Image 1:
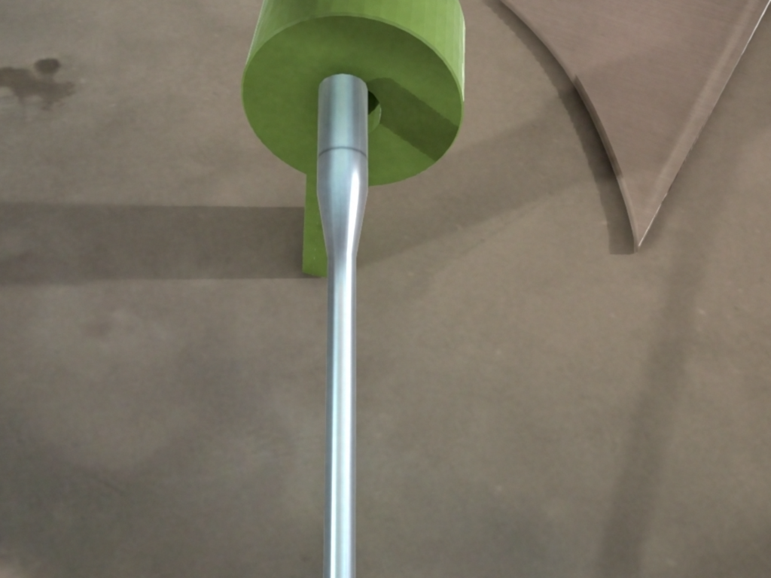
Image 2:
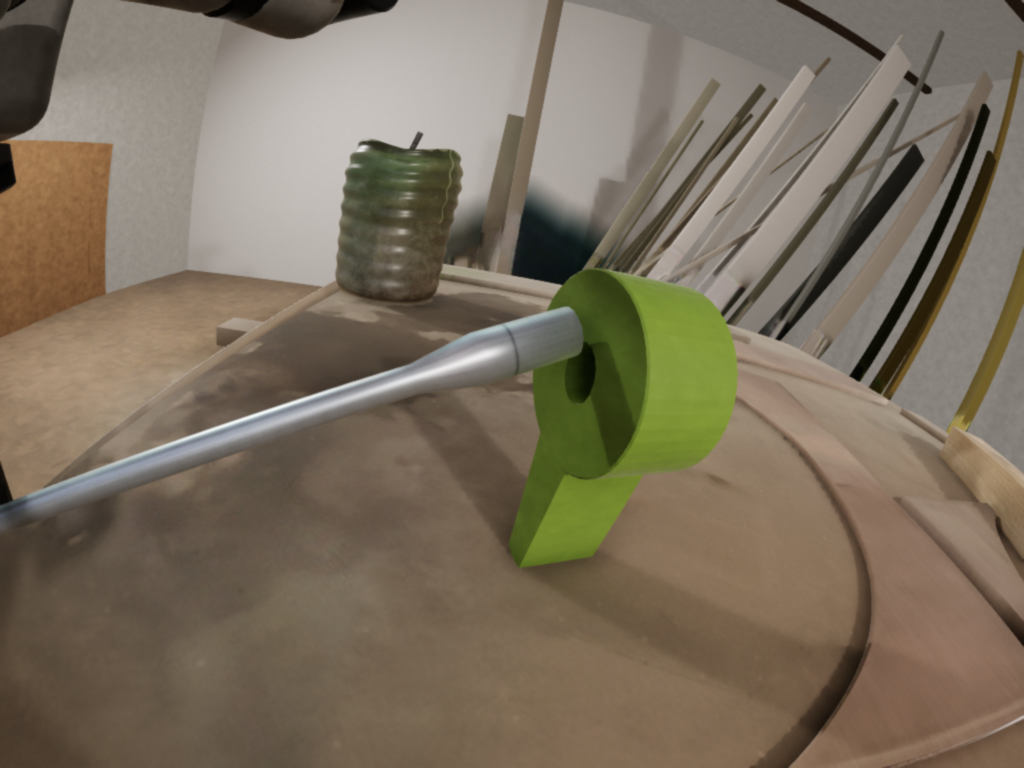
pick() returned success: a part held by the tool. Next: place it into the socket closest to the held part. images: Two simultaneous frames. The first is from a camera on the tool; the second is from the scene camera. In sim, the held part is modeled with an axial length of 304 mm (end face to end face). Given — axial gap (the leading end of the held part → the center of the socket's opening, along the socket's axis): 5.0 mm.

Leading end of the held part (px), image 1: [343, 88]
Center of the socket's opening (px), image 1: [352, 111]
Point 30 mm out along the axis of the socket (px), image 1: [340, 189]
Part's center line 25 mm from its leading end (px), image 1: [342, 175]
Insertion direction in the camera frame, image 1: [0.07, -0.82, 0.57]
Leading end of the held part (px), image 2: [571, 331]
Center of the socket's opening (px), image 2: [579, 373]
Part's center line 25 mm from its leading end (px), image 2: [494, 356]
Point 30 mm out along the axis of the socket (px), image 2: [486, 368]
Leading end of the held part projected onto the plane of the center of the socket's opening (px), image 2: [585, 332]
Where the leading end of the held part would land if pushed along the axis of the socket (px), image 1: [345, 76]
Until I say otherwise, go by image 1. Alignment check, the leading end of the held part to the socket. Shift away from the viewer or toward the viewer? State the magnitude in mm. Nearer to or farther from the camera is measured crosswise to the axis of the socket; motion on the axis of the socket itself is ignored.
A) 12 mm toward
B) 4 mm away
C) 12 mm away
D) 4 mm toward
C
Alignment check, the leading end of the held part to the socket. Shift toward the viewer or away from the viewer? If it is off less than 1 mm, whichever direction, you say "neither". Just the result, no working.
Away
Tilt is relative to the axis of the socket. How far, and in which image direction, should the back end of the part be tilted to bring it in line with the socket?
7° to the left
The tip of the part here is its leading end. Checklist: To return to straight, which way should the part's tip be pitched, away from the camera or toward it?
The tip should be pitched 20° away from the camera.
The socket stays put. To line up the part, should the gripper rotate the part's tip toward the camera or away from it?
Rotate the tip 20° away from the camera.
